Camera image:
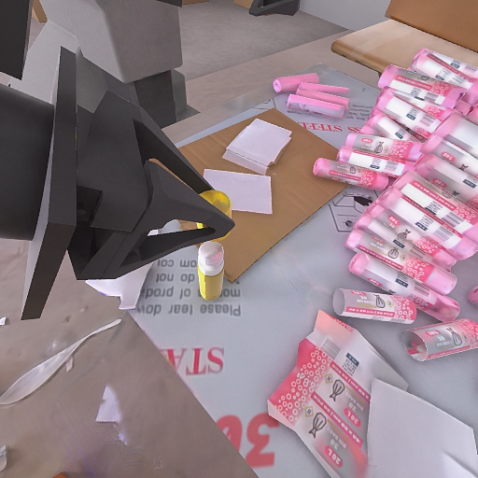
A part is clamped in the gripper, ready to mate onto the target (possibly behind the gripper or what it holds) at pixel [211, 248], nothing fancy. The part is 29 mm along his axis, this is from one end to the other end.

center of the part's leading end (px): (214, 227)
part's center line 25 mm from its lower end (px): (212, 207)
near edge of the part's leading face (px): (214, 241)
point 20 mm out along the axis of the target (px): (211, 235)
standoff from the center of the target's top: 15 mm
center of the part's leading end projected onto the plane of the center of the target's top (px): (214, 237)
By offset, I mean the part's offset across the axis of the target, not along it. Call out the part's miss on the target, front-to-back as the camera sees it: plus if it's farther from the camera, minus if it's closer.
+11 mm
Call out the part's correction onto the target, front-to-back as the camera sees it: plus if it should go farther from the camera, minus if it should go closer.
-11 mm
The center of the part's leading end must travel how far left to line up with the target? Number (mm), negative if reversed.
+2
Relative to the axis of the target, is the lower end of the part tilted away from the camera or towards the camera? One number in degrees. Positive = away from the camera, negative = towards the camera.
+2.8
